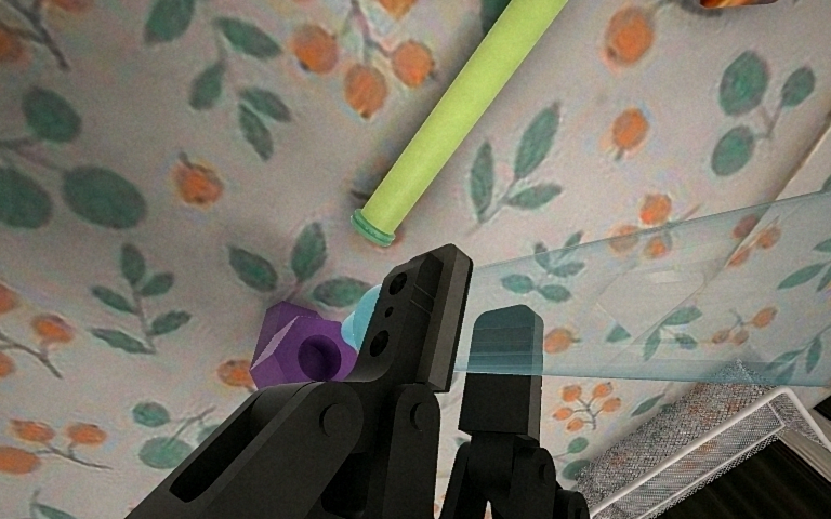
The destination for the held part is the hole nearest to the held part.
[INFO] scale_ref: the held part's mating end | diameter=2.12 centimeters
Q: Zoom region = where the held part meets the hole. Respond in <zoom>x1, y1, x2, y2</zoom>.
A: <zoom>210, 160, 470, 420</zoom>
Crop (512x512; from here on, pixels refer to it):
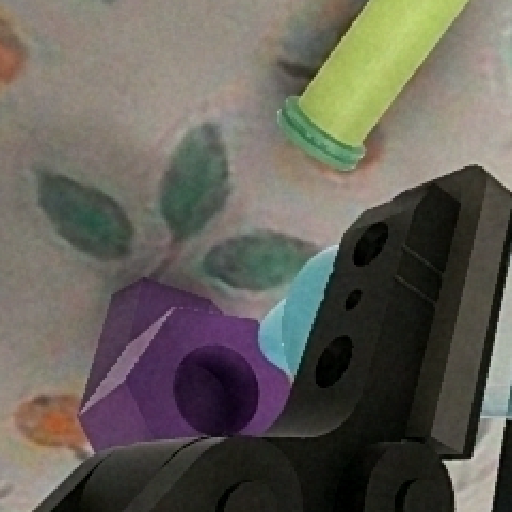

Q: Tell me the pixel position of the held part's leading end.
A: (280, 336)

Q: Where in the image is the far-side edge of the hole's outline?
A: (252, 367)

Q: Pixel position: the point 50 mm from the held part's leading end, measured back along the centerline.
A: (447, 321)

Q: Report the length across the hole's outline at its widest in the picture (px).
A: 94 px

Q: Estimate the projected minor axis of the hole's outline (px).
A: 84 px

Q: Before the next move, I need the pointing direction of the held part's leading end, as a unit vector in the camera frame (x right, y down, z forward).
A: [-0.65, 0.19, 0.73]

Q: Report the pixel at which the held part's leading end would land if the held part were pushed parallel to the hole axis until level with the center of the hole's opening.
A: (205, 384)

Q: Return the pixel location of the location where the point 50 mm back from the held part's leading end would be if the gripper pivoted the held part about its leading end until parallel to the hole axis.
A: (436, 237)

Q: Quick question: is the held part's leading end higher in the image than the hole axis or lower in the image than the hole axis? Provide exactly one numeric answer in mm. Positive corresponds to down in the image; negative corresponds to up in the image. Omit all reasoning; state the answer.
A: -2.6

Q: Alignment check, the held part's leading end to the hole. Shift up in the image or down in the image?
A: Down

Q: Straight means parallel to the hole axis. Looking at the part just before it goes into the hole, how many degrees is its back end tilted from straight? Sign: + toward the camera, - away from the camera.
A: +8°

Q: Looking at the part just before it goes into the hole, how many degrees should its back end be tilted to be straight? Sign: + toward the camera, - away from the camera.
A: -8°

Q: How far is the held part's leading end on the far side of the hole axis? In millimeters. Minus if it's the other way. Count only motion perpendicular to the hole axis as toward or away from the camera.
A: -2.2

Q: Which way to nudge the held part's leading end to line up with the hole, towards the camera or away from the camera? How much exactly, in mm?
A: Away, 2.2 mm

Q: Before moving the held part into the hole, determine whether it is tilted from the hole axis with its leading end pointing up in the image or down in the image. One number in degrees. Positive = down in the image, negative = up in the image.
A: -14

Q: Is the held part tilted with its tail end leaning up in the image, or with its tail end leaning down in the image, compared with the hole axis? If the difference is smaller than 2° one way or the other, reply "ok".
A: Down
